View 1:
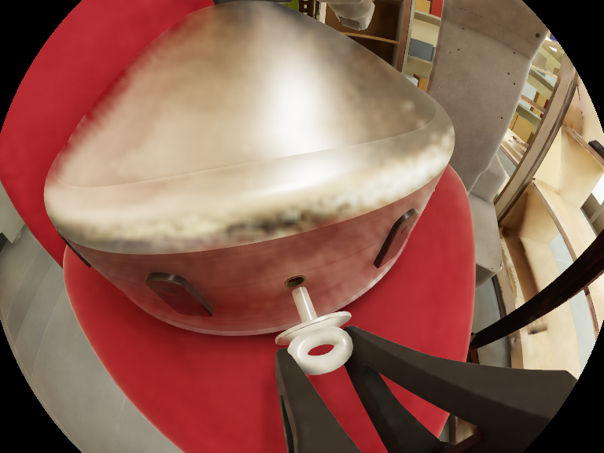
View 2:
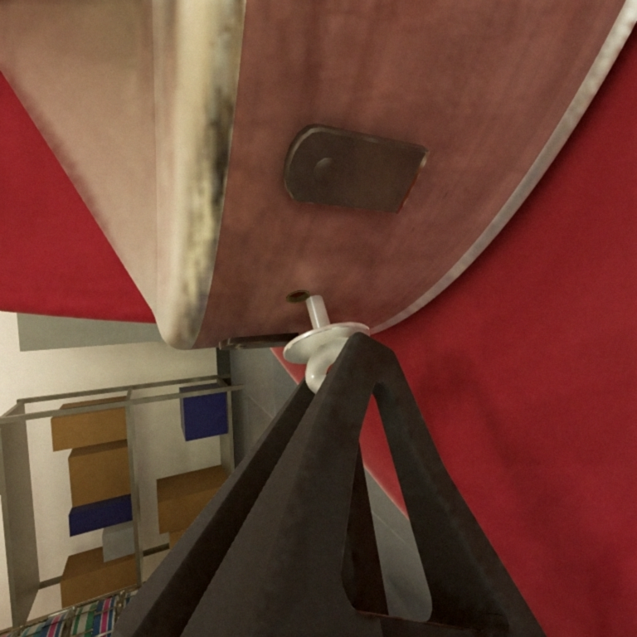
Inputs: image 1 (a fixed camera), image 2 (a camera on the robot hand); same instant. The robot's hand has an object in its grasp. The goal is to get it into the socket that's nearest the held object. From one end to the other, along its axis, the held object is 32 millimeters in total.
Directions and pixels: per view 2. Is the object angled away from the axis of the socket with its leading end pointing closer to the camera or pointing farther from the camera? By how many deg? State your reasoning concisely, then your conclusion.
If it were straight, the object would be seen about 64° from end-on
It's seen about 63° from end-on
Its back end leans 64 - 63 = 1° closer to the camera, so its leading end points farther from the camera
So: farther, 1 deg
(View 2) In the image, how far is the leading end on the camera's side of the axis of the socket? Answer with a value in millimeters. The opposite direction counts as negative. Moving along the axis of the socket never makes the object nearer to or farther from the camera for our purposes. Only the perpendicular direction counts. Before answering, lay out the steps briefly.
View 2: leading end at (314, 299), socket at (298, 297)
View 1: leading end at (298, 290), socket at (295, 282)
Let g be the gap along the axis, d the offset away from view 2's camera, and s the offset to the right in view 2
s ≈ 4.7 mm
In view 2 it looks 1.9 mm out along the axis: 0.89 g + 0.46 d - 0.01 s = 1.9
In view 1 it looks 0.2 mm across the axis (right is positive): -0.94 d + 0.33 s = 0.2
Solving: g = 1.4 mm, d = 1.4 mm
So: -1.4
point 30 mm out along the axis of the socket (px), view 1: (325, 363)
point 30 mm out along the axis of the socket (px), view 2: (321, 387)
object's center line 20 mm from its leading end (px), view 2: (330, 357)
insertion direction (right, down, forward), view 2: [-0.25, -0.89, 0.39]
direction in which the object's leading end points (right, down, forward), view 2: [-0.25, -0.88, 0.40]
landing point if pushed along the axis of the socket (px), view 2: (312, 295)
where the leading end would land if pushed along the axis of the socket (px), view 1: (297, 287)
